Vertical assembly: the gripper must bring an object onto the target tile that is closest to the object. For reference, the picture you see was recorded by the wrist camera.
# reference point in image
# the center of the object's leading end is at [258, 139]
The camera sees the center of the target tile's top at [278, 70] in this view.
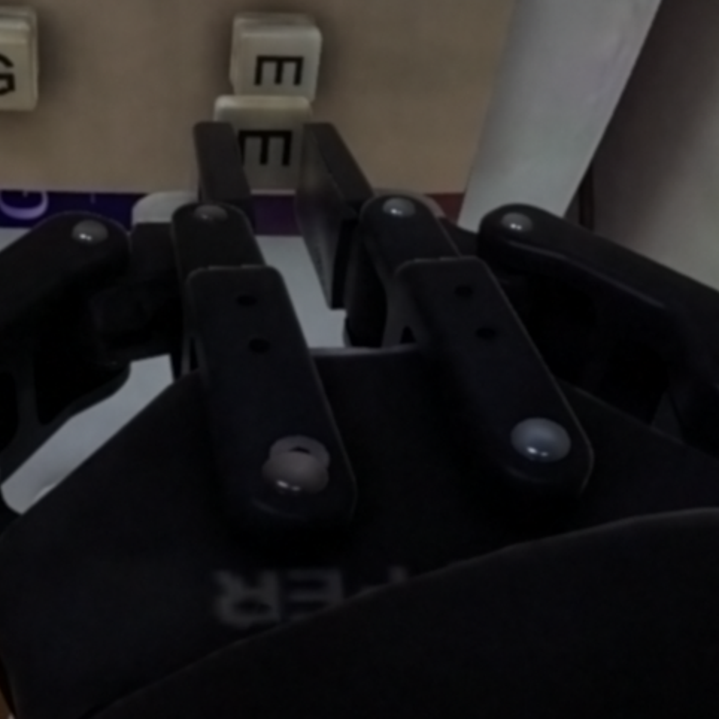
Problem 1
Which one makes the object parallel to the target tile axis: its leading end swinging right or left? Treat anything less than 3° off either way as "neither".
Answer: Right
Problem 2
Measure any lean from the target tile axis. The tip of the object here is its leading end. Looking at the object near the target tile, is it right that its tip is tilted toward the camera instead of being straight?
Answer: No
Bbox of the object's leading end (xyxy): [210, 94, 308, 181]
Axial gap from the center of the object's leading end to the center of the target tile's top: 27 mm
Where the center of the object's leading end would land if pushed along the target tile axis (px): [247, 72]
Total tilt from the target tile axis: 13°
